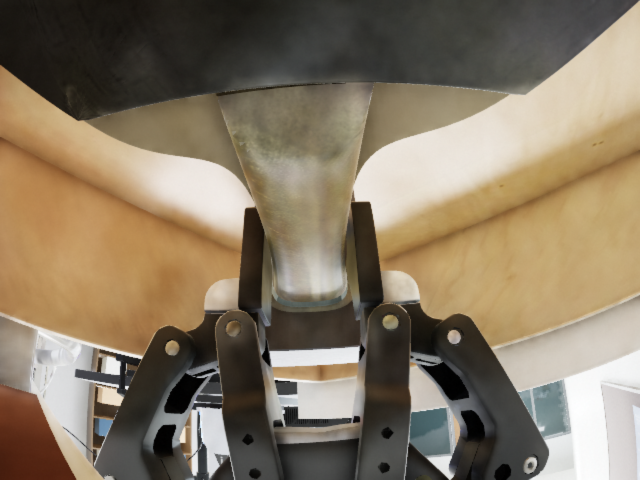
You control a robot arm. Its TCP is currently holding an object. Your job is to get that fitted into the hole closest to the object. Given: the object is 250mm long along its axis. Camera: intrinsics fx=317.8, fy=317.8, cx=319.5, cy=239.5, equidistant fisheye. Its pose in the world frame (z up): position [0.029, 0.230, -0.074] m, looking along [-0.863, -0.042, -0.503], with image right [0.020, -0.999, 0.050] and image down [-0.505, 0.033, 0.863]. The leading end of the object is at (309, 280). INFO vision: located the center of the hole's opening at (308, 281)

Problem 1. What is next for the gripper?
It's lined up and straight, so guide it straight in.

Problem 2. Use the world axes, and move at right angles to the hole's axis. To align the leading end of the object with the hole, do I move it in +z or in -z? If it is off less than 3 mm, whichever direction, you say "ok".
ok

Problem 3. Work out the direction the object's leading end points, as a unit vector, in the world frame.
[-1.00, -0.01, -0.01]

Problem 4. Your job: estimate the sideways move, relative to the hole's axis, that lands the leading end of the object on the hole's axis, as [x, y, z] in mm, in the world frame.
[0.0, 0.2, 0.2]
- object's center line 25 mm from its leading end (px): (307, 254)
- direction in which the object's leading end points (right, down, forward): [-0.01, 0.50, 0.87]
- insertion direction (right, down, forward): [-0.02, 0.50, 0.86]
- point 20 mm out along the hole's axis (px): (307, 261)
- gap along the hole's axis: 0.9 mm
